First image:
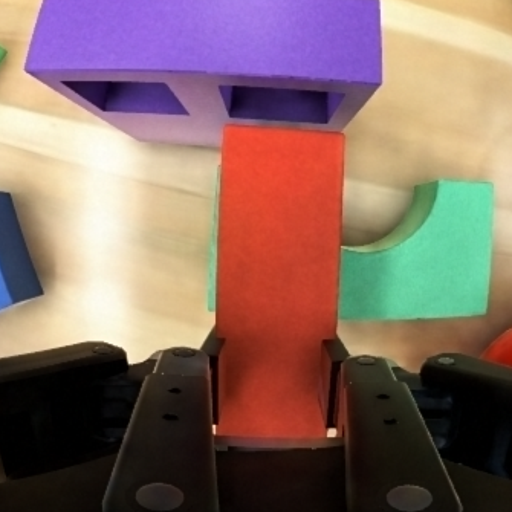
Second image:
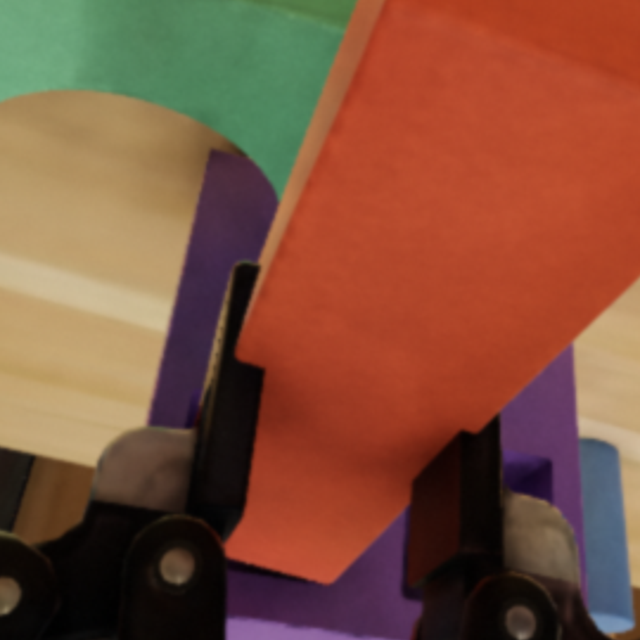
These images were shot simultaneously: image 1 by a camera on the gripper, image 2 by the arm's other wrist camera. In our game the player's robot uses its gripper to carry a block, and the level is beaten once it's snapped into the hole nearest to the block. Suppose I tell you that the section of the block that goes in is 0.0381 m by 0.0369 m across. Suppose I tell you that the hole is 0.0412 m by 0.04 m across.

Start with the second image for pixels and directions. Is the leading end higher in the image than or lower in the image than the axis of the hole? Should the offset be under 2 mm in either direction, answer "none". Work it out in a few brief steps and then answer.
Leading end at (270, 480), hole at (260, 483)
Gap along the axis ≈ 11.8 mm
Pushed straight in, it lands at (259, 496)
Its miss has a component of 13.2 px down in the image
Scale that way ≈ 4.23 px/mm
Offset = 13.2 / 4.23 = 3.1 mm
Answer: lower
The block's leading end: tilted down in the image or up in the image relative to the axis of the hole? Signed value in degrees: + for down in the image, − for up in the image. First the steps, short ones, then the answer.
Leading end at (270, 480)
50 mm back along its center line: (328, 388)
If it were straight, that would be at (330, 393)
The difference has a component of 5.5 px up in the image
At about 5.17 px/mm, that's 5.5 / 5.17 = 1.1 mm
Its rear end leans asin(1.1 / 50) = 1° that way, so its leading end points down in the image
Answer: 1
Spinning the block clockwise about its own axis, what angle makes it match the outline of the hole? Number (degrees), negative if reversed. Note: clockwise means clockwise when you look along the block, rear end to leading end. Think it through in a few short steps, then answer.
Across its leading end, its midline runs from (190, 457) to (348, 502)
Matched to the hole, that would run from (188, 465) to (349, 494)
So it's rolled about 6° clockwise
Answer: -6
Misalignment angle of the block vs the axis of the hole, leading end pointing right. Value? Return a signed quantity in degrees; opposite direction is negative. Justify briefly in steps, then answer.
Leading end at (270, 480)
50 mm back along its center line: (328, 388)
If it were straight, that would be at (330, 393)
The difference has a component of 2.4 px left
At about 5.4 px/mm, that's 2.4 / 5.4 = 0.4 mm
Its rear end leans asin(0.4 / 50) = 0° that way
Answer: 0
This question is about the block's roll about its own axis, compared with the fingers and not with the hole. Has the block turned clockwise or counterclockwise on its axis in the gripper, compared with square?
clockwise
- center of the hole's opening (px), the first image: (279, 106)
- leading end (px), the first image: (277, 137)
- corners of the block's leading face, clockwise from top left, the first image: (222, 122), (346, 131), (317, 149), (224, 142)
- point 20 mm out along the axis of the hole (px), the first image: (276, 162)
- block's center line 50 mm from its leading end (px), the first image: (270, 285)
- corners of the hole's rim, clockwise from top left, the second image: (193, 386), (349, 417), (333, 587), (158, 558)
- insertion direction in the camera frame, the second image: [-0.29, 0.53, 0.80]
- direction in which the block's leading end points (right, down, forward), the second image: [-0.29, 0.55, 0.79]
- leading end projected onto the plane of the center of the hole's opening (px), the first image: (279, 104)
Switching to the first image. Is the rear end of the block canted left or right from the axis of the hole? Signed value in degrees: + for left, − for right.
-1
